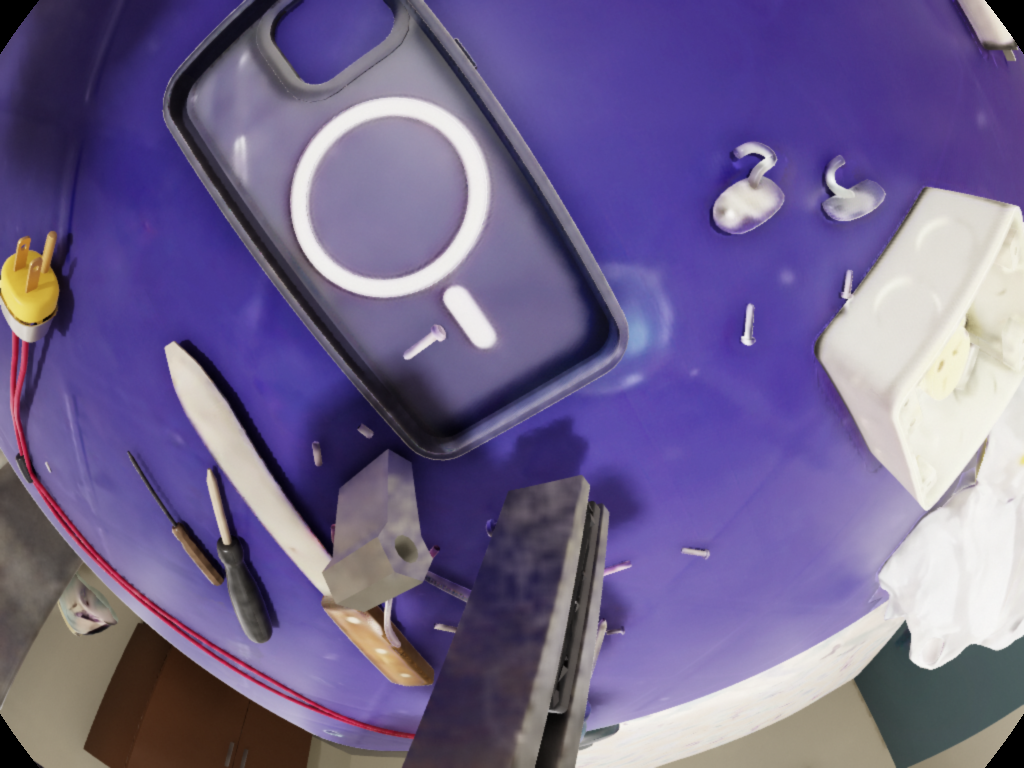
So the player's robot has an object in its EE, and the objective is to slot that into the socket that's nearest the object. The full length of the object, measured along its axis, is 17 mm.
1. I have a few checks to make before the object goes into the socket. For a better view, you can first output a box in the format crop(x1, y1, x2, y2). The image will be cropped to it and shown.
crop(360, 450, 550, 640)
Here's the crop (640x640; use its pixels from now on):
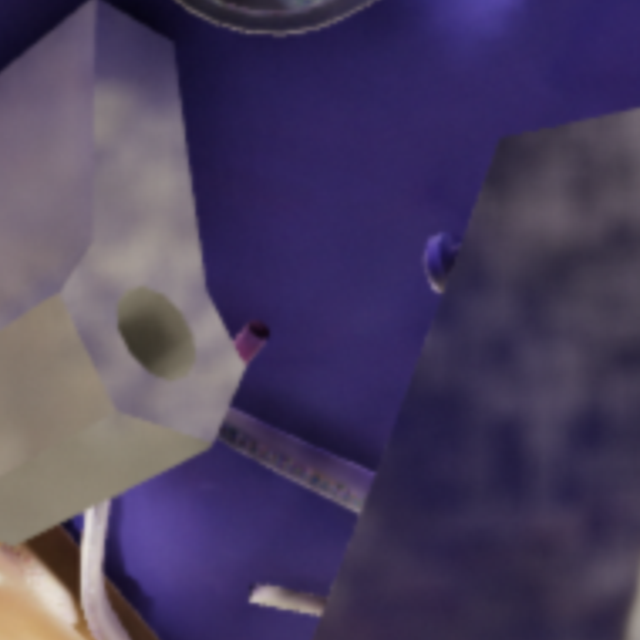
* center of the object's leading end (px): [436, 270]
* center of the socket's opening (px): [156, 333]
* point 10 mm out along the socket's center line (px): [235, 285]
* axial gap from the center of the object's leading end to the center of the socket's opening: 28.3 mm
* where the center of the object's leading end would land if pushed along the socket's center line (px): [186, 414]
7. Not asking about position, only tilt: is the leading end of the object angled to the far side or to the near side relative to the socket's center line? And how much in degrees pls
far side, 1°
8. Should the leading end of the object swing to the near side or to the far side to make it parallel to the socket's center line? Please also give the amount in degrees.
near side, 1°
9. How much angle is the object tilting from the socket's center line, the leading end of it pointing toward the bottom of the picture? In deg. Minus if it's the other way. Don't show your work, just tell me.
-10
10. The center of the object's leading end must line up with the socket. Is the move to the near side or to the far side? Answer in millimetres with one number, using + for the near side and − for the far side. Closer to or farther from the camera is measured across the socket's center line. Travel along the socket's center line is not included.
-2.5
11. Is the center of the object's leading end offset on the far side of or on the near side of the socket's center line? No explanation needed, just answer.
near side
